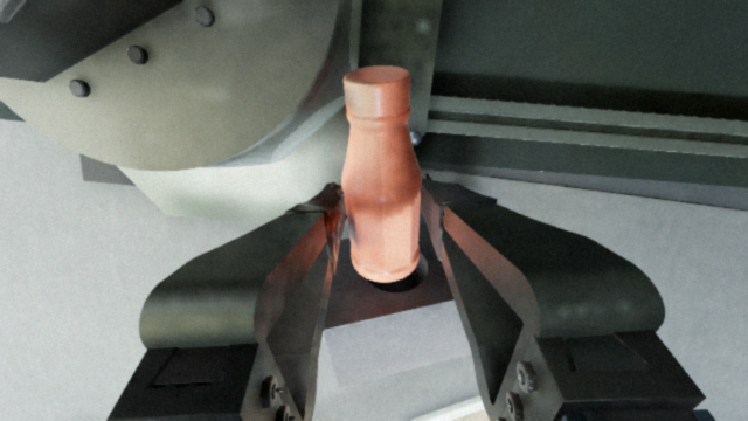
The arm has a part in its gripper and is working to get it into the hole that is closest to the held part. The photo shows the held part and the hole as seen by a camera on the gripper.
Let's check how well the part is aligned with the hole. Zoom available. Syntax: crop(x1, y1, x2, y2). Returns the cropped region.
crop(220, 0, 590, 370)
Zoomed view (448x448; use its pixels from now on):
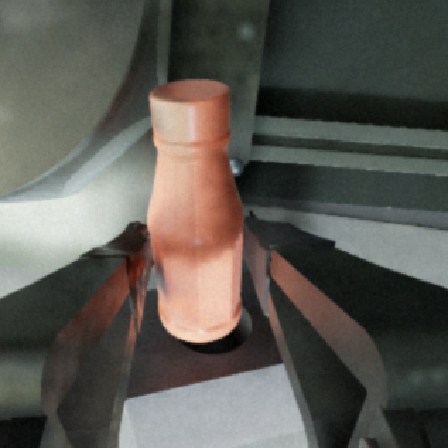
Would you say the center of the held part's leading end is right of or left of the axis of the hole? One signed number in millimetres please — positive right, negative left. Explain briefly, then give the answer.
Leading end at (200, 312), hole at (212, 322)
Gap along the axis ≈ 11.3 mm
Pushed straight in, it lands at (201, 333)
Its miss has a component of 11.4 px left
Scale that way ≈ 2.64 px/mm
Offset = 11.4 / 2.64 = 4.3 mm
So: -4.3
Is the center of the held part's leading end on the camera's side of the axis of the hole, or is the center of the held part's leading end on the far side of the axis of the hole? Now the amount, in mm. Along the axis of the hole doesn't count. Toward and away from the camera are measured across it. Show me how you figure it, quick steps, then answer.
Leading end at (200, 312), hole at (212, 322)
Gap along the axis ≈ 11.3 mm
Pushed straight in, it lands at (201, 333)
Its miss has a component of 10.3 px towards the camera
Scale that way ≈ 2.02 px/mm
Offset = 10.3 / 2.02 = 5.1 mm
So: Camera's side, 5.1 mm
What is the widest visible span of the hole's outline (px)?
78 px
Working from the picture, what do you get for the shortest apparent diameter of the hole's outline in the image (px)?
59 px
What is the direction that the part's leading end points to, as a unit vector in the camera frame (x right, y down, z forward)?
[0.06, 0.78, 0.62]
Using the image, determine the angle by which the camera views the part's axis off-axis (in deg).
43°
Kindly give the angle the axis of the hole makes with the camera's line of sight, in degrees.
42°
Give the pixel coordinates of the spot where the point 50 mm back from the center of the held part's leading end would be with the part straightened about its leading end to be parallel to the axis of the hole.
(194, 186)
